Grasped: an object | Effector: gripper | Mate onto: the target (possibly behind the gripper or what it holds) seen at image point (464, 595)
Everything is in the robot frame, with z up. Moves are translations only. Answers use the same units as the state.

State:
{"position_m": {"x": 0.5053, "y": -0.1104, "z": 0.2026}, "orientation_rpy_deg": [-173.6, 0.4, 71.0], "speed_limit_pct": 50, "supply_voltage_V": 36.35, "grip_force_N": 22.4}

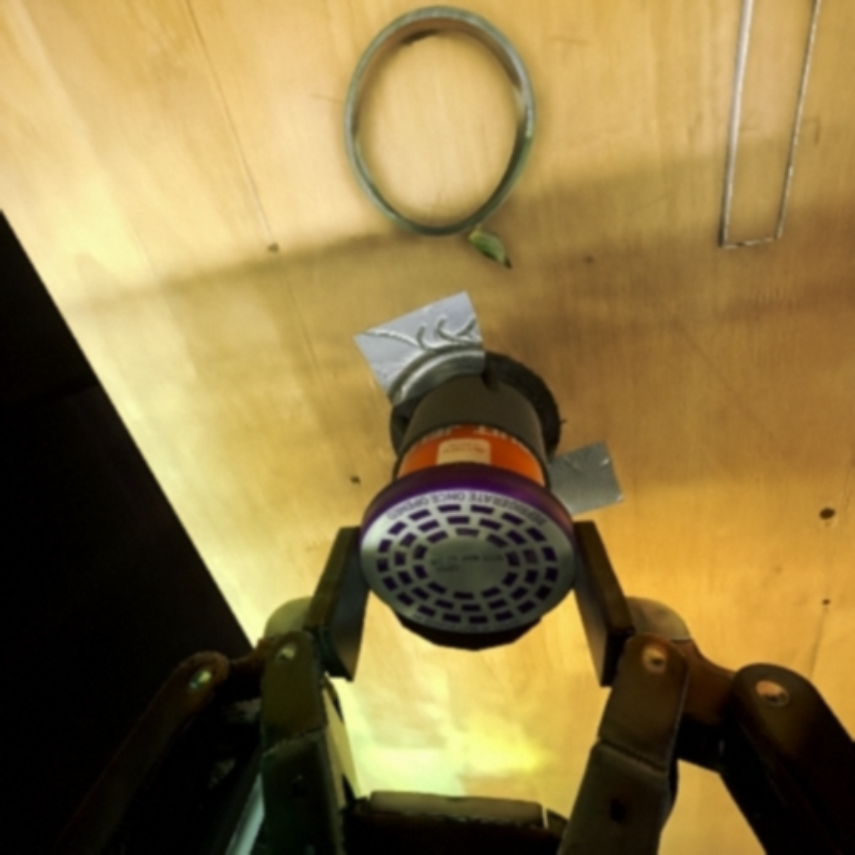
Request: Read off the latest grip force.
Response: 22.4 N
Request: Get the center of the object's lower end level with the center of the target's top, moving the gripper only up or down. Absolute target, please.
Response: {"x": 0.5053, "y": -0.1104, "z": 0.1932}
